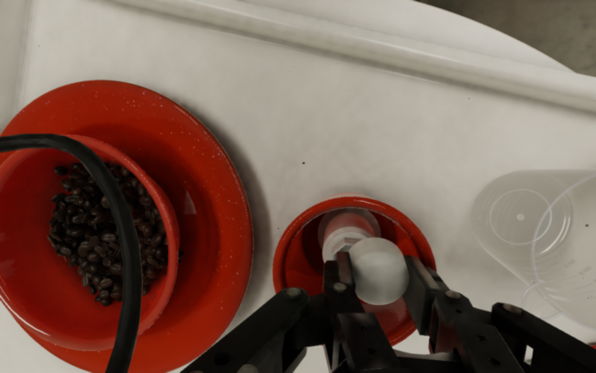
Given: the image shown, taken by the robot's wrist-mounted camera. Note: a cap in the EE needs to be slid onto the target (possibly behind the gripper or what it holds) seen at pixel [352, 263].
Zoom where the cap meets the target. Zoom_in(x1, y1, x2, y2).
zoom_in(300, 180, 430, 310)
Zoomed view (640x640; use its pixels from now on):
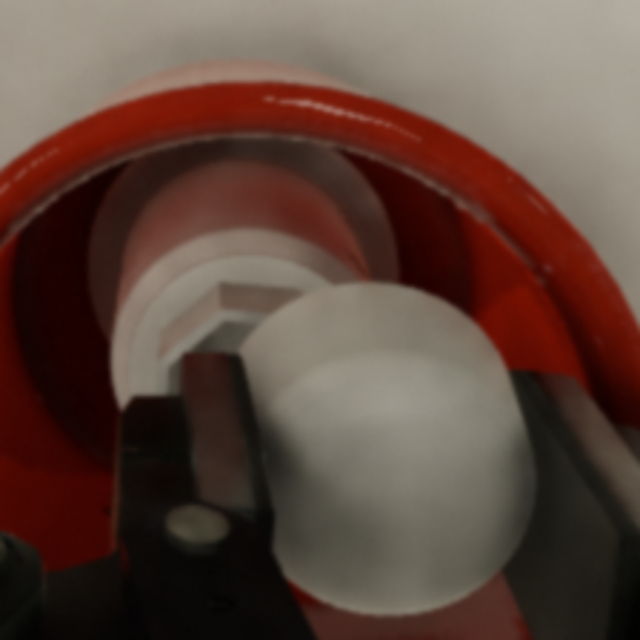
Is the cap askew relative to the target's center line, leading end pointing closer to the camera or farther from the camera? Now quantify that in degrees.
9 degrees closer
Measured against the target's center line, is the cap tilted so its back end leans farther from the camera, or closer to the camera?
Farther
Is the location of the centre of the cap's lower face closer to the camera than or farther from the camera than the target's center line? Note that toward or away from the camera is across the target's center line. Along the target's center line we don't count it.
Closer
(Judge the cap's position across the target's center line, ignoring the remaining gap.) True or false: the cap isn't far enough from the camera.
True
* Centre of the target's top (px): (257, 412)
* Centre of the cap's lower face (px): (365, 417)
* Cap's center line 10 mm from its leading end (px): (380, 466)
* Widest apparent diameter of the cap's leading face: 296 px
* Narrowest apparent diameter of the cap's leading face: 262 px
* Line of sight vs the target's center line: 20 degrees
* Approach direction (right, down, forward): [0.14, -0.10, 0.98]
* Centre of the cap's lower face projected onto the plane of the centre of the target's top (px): (351, 374)
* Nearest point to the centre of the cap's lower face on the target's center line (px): (262, 458)
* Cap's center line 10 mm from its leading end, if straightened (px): (376, 452)
